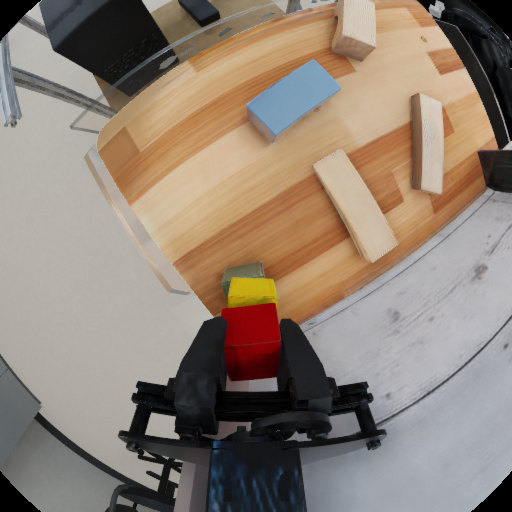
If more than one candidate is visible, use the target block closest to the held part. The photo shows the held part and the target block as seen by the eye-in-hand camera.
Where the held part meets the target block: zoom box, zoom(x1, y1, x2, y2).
zoom(190, 270, 320, 400)
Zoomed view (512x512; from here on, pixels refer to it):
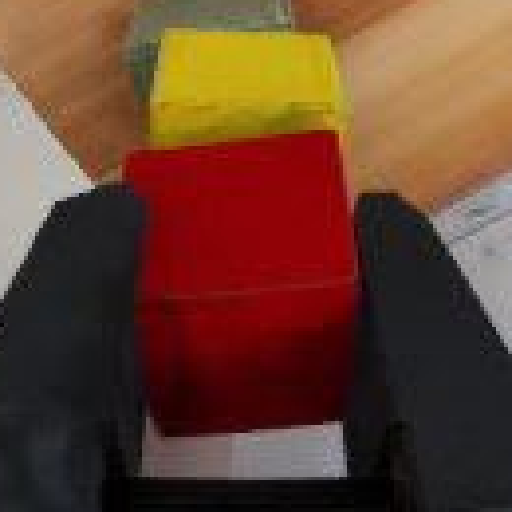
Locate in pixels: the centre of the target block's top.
(244, 190)
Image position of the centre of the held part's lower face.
(244, 214)
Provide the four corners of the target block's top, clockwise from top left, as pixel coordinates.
(148, 100), (348, 108), (332, 268), (149, 262)
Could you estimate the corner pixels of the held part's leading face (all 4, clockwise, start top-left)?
(123, 151), (336, 125), (353, 267), (164, 289)
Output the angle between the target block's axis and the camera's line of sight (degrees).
32 degrees
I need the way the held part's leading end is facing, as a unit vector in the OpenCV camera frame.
[-0.02, -0.42, 0.91]
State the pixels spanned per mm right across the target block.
6.7
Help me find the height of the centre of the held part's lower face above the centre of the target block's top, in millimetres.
6 mm
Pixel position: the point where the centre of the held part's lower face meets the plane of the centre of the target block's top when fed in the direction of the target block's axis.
(244, 192)
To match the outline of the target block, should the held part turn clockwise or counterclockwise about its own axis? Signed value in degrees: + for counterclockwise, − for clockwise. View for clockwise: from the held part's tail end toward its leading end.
-11
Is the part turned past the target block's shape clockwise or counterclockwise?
counterclockwise
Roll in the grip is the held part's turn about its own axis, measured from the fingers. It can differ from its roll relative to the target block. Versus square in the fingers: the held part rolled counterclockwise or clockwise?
Counterclockwise
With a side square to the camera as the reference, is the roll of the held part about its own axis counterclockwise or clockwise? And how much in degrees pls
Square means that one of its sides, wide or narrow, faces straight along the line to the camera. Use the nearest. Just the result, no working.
Counterclockwise, 8 degrees
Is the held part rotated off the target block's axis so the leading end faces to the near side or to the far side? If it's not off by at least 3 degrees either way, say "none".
Near side
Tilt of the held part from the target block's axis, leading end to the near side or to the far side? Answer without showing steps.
Near side
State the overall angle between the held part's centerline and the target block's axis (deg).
8 degrees
